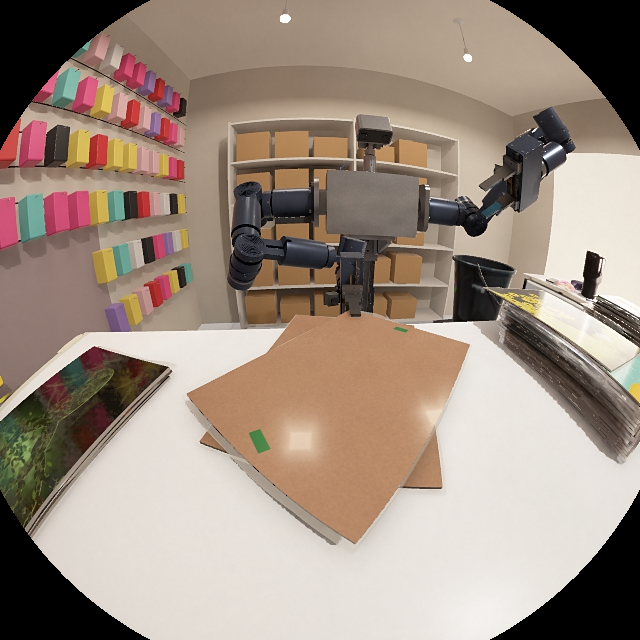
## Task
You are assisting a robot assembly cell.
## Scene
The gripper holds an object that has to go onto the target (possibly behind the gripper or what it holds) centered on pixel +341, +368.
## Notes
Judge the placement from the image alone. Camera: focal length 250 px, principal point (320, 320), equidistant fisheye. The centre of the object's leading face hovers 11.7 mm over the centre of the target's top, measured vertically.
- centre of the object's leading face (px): (355, 371)
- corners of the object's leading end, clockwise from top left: (183, 396), (353, 309), (472, 343), (352, 551)
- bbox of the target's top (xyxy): [198, 314, 443, 487]
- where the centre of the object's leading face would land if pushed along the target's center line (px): (354, 380)
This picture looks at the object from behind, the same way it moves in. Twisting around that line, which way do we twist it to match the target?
Counterclockwise.
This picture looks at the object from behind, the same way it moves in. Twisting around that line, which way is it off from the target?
Clockwise.
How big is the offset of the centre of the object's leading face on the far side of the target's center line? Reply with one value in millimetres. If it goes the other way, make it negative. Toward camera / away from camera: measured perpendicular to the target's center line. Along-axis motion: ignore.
-20.2
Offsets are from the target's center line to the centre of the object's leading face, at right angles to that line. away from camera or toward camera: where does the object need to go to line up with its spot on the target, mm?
away from camera, 20.2 mm
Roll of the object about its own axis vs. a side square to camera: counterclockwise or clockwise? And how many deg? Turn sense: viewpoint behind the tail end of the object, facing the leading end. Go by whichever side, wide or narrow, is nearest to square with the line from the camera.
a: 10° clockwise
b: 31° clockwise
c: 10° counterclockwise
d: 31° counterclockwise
b
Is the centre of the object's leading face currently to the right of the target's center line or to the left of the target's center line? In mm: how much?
right, 16.1 mm
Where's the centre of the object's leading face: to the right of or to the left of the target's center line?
right
